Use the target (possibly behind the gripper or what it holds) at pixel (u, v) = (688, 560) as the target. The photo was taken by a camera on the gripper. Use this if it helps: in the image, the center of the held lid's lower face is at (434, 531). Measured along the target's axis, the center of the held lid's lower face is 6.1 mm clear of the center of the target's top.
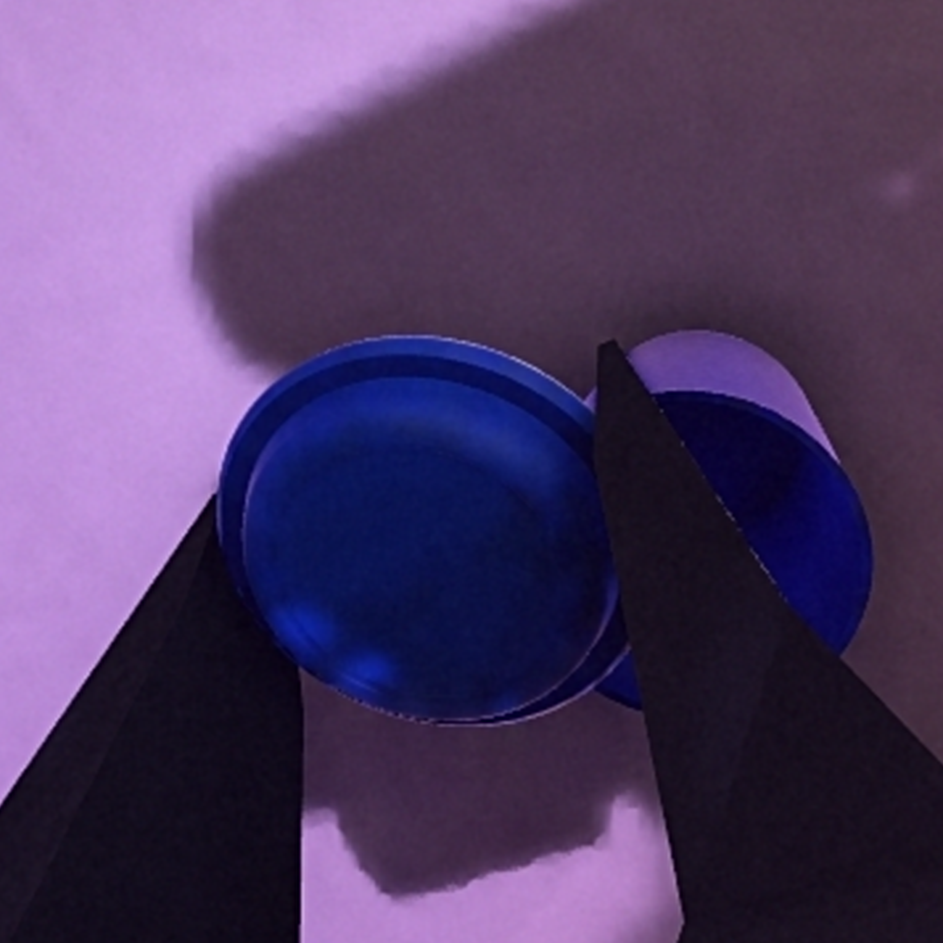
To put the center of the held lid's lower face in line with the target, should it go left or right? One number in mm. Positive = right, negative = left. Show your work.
Leading end at (434, 531), target at (688, 560)
Gap along the axis ≈ 6.1 mm
Pushed straight on, it lands at (447, 507)
Its miss has a component of 245.6 px left
Scale that way ≈ 11.46 px/mm
Offset = 245.6 / 11.46 = 21.4 mm
So: 21.4

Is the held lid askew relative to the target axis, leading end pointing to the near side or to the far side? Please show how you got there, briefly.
Leading end at (434, 531)
10 mm back along its center line: (408, 599)
If it were straight, that would be at (410, 578)
The difference has a component of 22.2 px to the far side
At about 11.46 px/mm, that's 22.2 / 11.46 = 1.9 mm
Its rear end leans asin(1.9 / 10) = 11° that way, so its leading end points to the near side
So: near side
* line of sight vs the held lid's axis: 35°
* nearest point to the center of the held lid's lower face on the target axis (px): (686, 588)
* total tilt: 11°
